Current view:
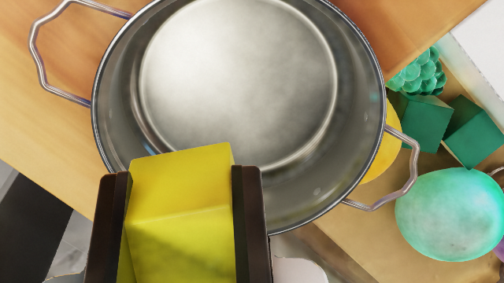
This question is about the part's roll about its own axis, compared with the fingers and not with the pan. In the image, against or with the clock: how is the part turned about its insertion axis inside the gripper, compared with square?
against the clock
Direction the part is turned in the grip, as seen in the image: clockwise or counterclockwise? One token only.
counterclockwise
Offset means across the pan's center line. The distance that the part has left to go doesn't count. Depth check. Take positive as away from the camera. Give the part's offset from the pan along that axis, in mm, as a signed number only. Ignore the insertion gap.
+7.1
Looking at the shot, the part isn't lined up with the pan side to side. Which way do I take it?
Right
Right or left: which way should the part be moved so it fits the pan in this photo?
right
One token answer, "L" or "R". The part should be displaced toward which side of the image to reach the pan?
R
